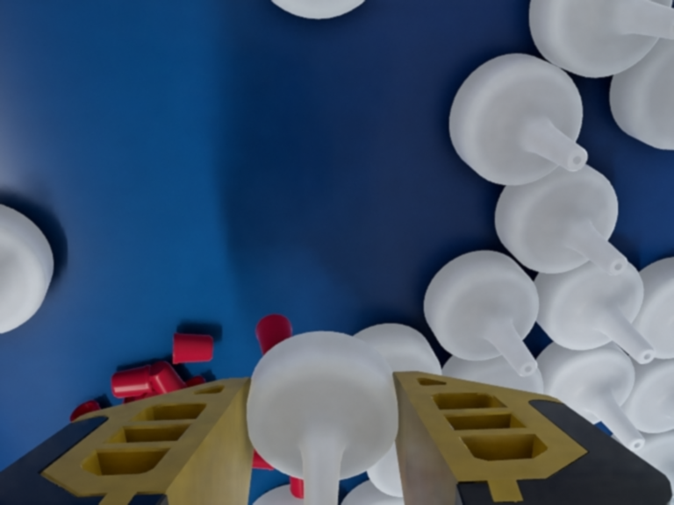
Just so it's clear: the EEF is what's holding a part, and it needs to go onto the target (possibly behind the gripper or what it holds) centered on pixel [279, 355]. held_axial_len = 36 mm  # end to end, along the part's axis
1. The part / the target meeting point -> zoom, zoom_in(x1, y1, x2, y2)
zoom_in(250, 285, 470, 505)
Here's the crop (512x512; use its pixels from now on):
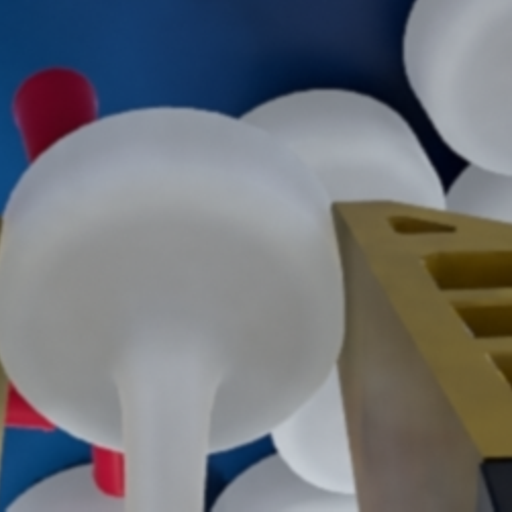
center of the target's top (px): (67, 163)
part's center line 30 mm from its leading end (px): (164, 494)
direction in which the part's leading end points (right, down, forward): [0.00, -0.44, 0.90]
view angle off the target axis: 36°
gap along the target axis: 0.61 cm
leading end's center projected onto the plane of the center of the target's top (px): (158, 210)

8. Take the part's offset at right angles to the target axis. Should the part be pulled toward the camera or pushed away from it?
pulled

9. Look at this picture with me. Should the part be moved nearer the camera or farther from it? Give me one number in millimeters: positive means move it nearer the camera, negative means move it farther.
+8.2 mm

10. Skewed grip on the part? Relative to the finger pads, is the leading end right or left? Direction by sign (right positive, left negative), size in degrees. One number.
1

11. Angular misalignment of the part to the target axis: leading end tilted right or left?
right

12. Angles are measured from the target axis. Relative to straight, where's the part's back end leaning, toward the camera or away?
It's leaning toward the camera.

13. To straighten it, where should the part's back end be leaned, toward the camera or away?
It should be leaned away from the camera.

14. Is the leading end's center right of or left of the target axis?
right
